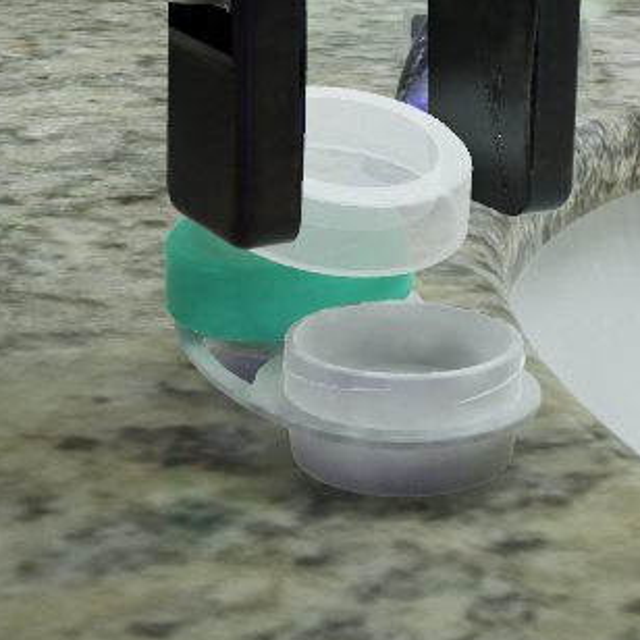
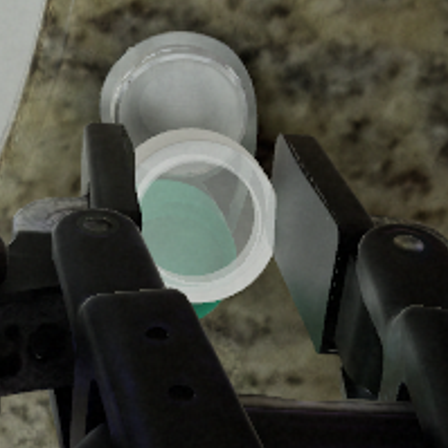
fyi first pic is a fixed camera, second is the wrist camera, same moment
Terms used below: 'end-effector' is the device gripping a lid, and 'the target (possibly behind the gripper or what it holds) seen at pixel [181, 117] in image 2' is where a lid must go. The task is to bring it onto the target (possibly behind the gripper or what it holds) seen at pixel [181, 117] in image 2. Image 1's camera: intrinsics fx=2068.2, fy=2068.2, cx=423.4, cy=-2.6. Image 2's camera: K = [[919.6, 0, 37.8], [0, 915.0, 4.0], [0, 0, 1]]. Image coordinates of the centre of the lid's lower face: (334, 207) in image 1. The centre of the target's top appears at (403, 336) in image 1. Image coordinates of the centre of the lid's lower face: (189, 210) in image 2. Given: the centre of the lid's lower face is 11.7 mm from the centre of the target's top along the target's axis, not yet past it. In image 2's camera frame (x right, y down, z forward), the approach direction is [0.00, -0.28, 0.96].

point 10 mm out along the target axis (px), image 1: (405, 250)
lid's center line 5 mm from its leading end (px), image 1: (340, 169)
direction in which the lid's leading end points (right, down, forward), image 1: [-0.16, 0.91, 0.38]
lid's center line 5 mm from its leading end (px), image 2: (194, 217)
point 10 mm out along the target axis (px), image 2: (188, 138)
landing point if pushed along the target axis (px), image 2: (180, 182)
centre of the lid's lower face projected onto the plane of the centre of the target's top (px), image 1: (333, 303)

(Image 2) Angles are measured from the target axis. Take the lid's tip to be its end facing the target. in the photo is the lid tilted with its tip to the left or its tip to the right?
left

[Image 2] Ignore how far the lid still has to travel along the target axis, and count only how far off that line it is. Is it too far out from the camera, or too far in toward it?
Too far out from the camera, 14 mm.

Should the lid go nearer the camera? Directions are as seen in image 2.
Yes

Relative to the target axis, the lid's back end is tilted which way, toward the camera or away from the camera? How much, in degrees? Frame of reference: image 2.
toward, 15 degrees

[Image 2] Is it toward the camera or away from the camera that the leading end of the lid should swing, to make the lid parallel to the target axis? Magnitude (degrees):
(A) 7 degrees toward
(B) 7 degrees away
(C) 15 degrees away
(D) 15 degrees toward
D

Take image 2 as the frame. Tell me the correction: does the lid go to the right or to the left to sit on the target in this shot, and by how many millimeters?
To the right, 4 millimeters

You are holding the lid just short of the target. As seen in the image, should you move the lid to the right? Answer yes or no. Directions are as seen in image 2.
Yes

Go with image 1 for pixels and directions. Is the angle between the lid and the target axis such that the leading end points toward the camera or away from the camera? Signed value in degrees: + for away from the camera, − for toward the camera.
+13

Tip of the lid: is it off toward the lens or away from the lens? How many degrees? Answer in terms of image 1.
Away from the lens, 13°
